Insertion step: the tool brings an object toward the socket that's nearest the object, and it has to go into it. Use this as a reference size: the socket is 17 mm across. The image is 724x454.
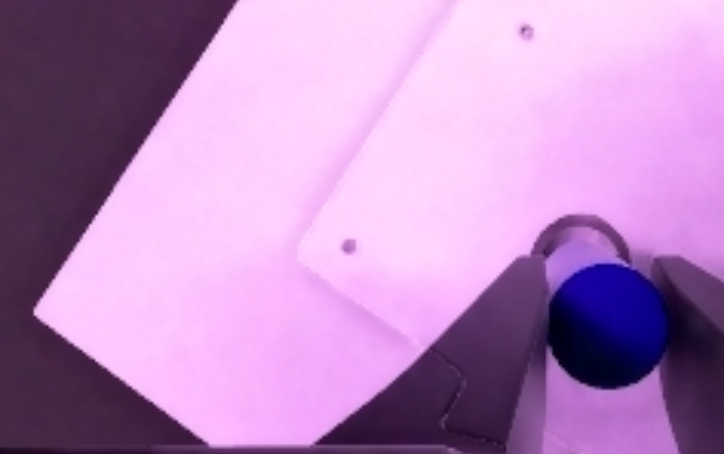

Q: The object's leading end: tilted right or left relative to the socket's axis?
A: Left
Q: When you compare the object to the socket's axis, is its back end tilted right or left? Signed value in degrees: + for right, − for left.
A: 5
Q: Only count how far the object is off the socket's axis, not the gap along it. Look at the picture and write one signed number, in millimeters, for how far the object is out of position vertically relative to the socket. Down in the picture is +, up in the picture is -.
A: +1.6 mm
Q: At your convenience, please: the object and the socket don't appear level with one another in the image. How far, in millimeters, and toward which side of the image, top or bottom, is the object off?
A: Toward the bottom, 1.6 mm
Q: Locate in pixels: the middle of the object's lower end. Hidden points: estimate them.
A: (581, 281)
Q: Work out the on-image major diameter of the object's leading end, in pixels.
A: 83 px
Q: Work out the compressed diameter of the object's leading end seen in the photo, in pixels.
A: 81 px
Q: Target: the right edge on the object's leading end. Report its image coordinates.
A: (622, 281)
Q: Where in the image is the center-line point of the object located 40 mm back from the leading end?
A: (601, 314)
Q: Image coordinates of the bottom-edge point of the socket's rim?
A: (580, 307)
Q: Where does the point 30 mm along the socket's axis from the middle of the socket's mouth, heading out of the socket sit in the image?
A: (577, 284)
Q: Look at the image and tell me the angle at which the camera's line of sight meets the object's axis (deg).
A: 8°
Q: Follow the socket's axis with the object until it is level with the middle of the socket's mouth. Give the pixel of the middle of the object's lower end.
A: (582, 274)
